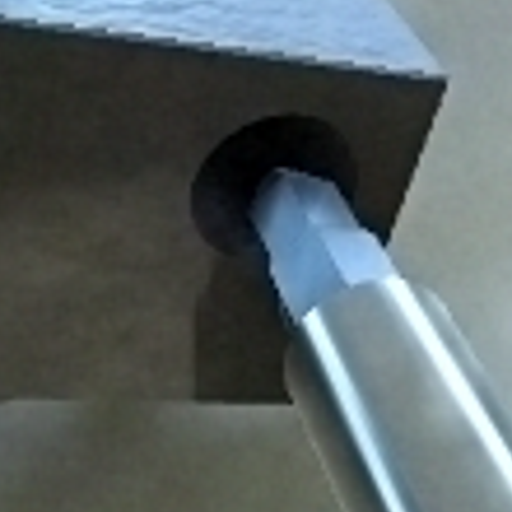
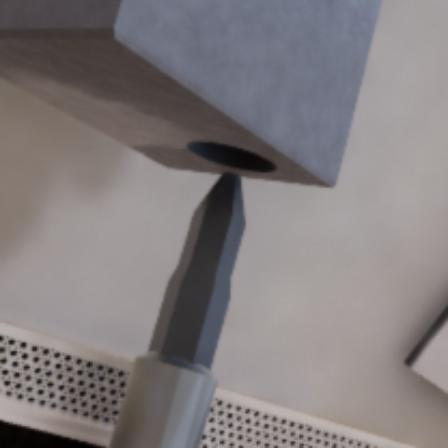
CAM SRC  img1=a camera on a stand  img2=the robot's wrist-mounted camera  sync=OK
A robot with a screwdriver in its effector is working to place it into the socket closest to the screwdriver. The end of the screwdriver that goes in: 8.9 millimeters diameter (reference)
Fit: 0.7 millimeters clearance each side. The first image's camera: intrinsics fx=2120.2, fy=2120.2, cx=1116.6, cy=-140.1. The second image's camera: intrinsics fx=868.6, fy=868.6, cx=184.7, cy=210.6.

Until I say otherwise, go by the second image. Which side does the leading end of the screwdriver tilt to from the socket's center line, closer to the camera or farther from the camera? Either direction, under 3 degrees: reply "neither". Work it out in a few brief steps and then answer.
If it were straight, the screwdriver would be seen about 79° from end-on
It's seen about 73° from end-on
Its back end leans 79 - 73 = 6° closer to the camera, so its leading end points farther from the camera
So: Farther

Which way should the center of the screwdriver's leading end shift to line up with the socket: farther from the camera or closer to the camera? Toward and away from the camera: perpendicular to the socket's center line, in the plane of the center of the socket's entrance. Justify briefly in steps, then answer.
The second image: leading end at (231, 175), socket at (231, 157)
The first image: leading end at (277, 181), socket at (276, 187)
Let g be the gap along the axis, d the offset away from the second image's camera, and s the offset to the right in the second image
s ≈ 0.6 mm
In the second image it looks 1.9 mm out along the axis: 0.98 g + 0.22 d = 1.9
In the first image it looks -0.3 mm out along the axis: 0.56 g + 0.82 d - 0.15 s = -0.3
Solving: g = 2.4 mm, d = -1.9 mm
So: Farther
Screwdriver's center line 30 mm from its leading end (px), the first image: (412, 433)
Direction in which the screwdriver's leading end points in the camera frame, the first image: [-0.54, -0.31, 0.78]
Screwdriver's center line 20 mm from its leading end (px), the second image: (180, 353)
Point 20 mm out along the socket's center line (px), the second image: (184, 331)
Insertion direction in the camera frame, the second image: [0.26, -0.95, 0.15]
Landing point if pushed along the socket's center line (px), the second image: (237, 155)
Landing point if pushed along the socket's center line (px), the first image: (266, 164)

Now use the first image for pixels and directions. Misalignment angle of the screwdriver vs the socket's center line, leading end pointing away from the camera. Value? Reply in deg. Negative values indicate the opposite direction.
+5

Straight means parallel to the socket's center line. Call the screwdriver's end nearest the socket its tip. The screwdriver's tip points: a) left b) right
b
